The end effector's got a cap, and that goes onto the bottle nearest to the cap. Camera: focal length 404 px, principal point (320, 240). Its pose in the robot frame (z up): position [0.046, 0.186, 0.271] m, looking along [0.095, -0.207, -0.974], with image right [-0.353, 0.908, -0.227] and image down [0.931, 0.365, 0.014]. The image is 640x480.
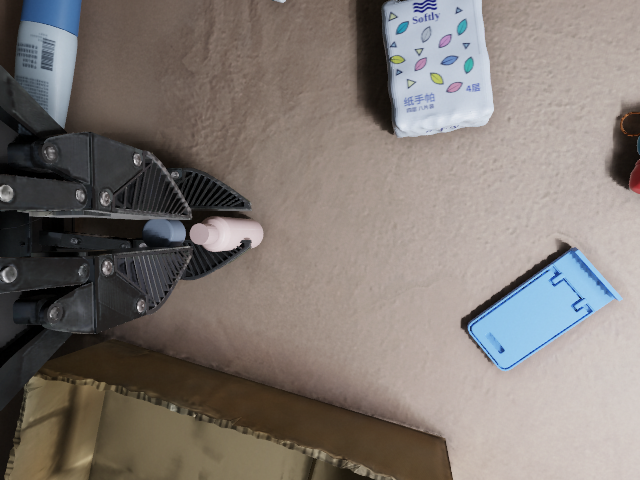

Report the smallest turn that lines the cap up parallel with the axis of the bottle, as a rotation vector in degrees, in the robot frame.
[8, 3, 0]

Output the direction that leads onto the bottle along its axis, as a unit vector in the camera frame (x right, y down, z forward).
[0.23, -0.01, 0.97]

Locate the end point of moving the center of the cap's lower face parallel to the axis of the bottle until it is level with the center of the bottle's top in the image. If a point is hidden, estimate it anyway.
(195, 233)

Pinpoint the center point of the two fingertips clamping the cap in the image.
(167, 233)

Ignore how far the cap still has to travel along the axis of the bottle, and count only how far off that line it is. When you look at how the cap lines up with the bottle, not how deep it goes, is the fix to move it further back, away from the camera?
No

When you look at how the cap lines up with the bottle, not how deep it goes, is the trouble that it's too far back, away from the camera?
Yes

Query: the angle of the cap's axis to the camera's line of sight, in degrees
25

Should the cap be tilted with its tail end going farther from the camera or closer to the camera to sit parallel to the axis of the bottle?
farther

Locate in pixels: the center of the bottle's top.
(199, 234)

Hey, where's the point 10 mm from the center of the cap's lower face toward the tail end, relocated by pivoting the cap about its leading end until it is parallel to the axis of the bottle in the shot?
(159, 233)

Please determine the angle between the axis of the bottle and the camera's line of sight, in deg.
30

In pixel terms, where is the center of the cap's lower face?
(171, 233)

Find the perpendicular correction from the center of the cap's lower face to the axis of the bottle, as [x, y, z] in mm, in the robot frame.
[-0.6, 2.5, 0.0]

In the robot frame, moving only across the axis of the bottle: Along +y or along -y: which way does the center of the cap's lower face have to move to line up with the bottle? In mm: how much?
2.5 mm +y

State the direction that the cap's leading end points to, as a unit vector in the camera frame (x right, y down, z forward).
[0.08, -0.02, 1.00]
